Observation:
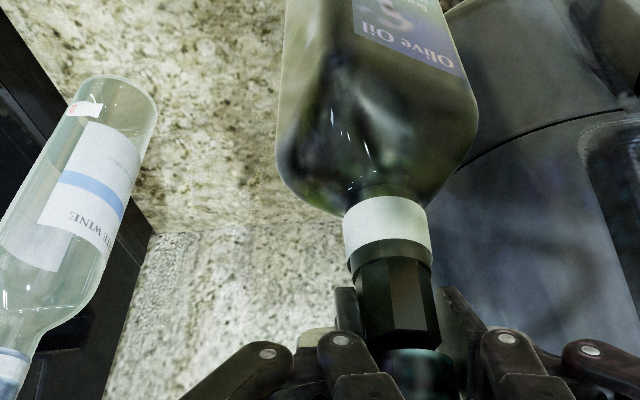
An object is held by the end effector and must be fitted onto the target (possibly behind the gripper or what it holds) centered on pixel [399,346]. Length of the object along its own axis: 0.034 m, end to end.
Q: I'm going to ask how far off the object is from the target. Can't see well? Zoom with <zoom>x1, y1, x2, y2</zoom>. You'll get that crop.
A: <zoom>350, 260, 490, 400</zoom>
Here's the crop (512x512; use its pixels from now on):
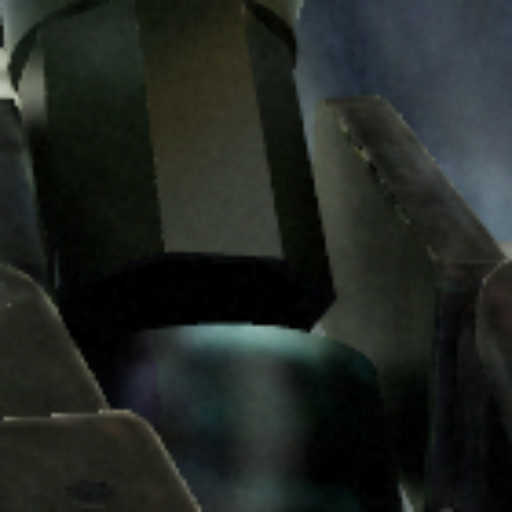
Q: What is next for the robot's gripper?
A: Shift the object 6 mm toward the camera. Then guide it straight on.
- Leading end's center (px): (196, 392)
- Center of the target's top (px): (182, 316)
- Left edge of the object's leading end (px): (19, 404)
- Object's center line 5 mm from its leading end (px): (203, 451)
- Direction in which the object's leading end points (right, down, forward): [0.00, -0.77, 0.64]
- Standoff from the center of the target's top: 5 mm
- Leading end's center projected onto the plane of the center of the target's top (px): (190, 342)
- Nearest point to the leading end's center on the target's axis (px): (188, 368)
